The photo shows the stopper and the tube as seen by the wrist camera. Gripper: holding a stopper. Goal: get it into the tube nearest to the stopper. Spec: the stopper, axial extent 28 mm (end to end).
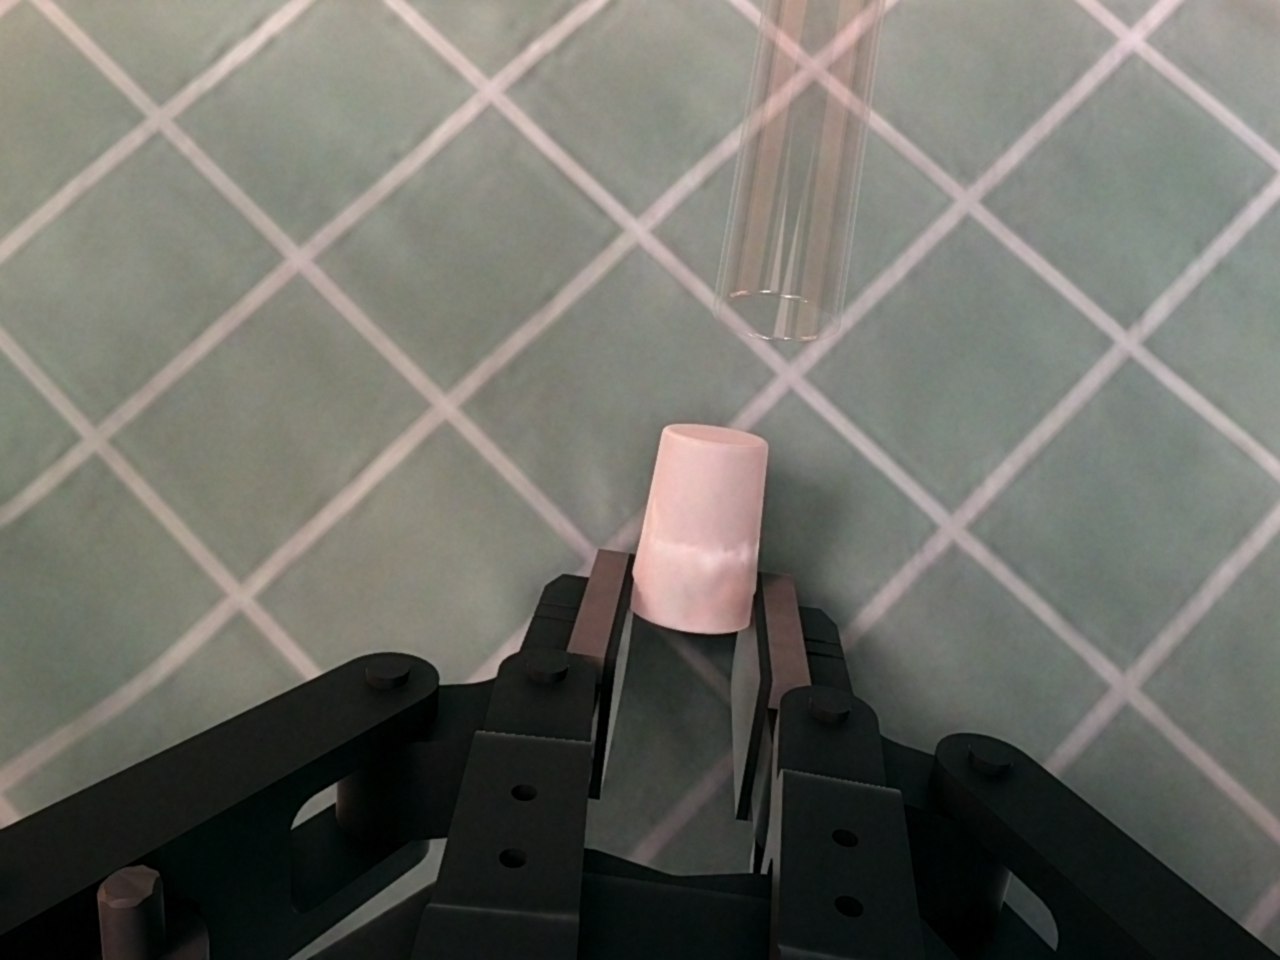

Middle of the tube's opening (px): [775, 320]
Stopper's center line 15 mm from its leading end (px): [701, 530]
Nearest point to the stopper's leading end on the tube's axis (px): [756, 444]
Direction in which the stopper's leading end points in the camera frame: [0.13, -0.97, -0.21]
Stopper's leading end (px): [716, 433]
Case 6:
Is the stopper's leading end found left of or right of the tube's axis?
Left
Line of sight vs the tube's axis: 69.2°
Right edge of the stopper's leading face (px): [769, 441]
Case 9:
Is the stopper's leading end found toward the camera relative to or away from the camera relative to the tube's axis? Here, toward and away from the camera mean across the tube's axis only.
Toward
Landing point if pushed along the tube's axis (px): [735, 308]
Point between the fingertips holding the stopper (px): [685, 634]
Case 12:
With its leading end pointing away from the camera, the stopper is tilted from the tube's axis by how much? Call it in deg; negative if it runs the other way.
-23.6
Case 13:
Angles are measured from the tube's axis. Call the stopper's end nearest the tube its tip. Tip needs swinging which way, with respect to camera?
Away from the camera.
